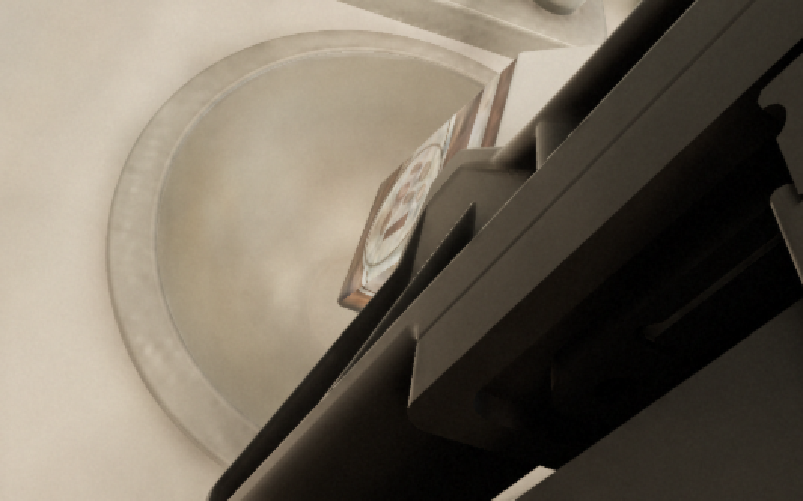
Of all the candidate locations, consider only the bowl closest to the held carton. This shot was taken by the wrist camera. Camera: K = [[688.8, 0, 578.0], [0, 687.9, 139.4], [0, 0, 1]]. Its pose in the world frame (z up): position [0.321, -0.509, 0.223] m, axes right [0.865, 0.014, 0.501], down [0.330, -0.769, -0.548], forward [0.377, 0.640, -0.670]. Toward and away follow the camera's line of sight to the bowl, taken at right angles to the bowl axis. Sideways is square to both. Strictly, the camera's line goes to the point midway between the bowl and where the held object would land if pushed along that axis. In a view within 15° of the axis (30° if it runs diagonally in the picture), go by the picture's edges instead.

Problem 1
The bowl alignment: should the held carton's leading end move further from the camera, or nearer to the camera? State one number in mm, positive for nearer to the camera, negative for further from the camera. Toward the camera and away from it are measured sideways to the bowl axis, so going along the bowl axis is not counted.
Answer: -17
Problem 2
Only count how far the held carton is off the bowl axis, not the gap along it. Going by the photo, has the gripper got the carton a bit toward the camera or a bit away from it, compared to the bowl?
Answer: A bit toward the camera, 17 mm.
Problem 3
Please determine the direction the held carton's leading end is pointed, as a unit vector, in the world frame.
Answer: [-0.12, 0.11, -0.99]
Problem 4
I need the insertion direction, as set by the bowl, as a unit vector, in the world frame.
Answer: [0.00, 0.00, -1.00]
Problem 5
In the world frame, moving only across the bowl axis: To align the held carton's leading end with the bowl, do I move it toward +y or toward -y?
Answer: +y
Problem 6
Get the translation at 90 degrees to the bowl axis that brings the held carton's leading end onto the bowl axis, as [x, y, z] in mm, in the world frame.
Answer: [1.1, 18.6, 0.0]
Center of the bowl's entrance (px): [423, 228]
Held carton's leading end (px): [423, 265]
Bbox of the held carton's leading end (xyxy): [335, 180, 494, 353]
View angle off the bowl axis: 34 degrees
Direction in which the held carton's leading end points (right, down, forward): [-0.60, 0.42, 0.68]
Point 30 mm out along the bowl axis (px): [461, 178]
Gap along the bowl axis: 12 mm
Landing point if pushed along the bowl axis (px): [409, 282]
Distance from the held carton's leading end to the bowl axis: 19 mm
